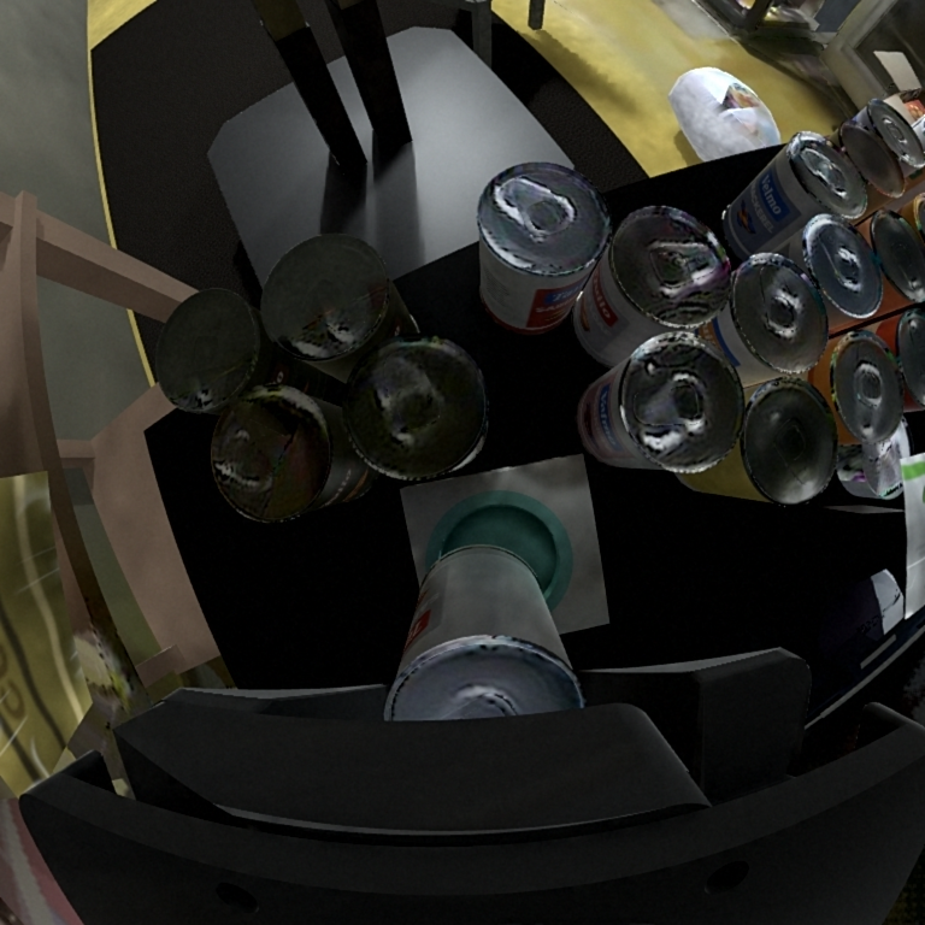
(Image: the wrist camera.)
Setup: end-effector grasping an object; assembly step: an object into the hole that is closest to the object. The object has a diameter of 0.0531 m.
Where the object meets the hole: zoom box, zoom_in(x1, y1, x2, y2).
zoom_in(300, 480, 690, 870)
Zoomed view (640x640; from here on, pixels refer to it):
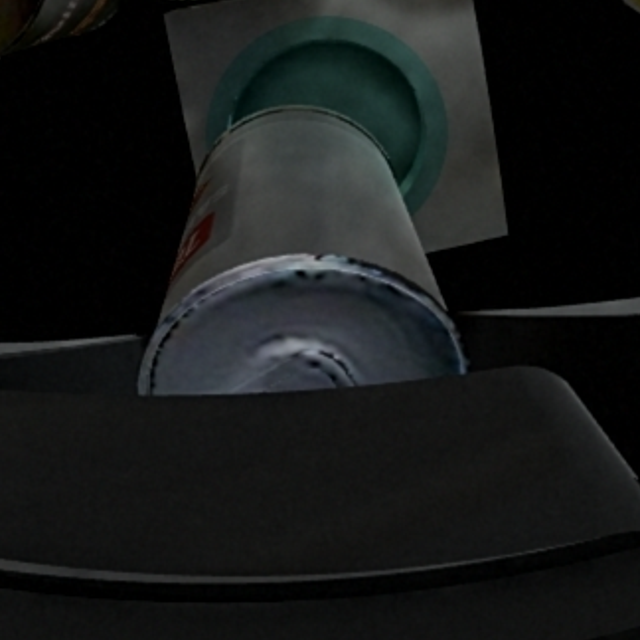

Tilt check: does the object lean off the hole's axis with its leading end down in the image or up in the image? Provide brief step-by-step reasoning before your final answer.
Leading end at [295, 202]
50 mm back along its center line: [300, 295]
If it were straight, that would be at [292, 276]
The difference has a component of 18.6 px down in the image
At about 4.5 px/mm, that's 18.6 / 4.5 = 4.1 mm
Its rear end leans asin(4.1 / 50) = 5° that way, so its leading end points up in the image
So: up

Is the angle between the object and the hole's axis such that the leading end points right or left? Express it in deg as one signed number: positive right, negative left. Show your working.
Leading end at [295, 202]
50 mm back along its center line: [300, 295]
If it were straight, that would be at [292, 276]
The difference has a component of 8.7 px right
At about 5.03 px/mm, that's 8.7 / 5.03 = 1.7 mm
Its rear end leans asin(1.7 / 50) = 2° that way, so its leading end points left
So: -2

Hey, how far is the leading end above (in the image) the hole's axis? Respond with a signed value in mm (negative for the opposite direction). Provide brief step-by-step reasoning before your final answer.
Leading end at [295, 202], hole at [327, 138]
Gap along the axis ≈ 29.9 mm
Pushed straight in, it lands at [297, 172]
Its miss has a component of 34.8 px down in the image
Scale that way ≈ 3.25 px/mm
Offset = 34.8 / 3.25 = 10.7 mm
So: -10.7

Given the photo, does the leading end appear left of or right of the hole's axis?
left

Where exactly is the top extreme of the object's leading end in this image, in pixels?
[296, 104]

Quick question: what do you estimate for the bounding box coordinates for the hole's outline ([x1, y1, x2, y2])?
[227, 38, 426, 232]

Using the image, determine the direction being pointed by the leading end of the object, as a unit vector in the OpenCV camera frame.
[0.02, -0.09, 1.00]
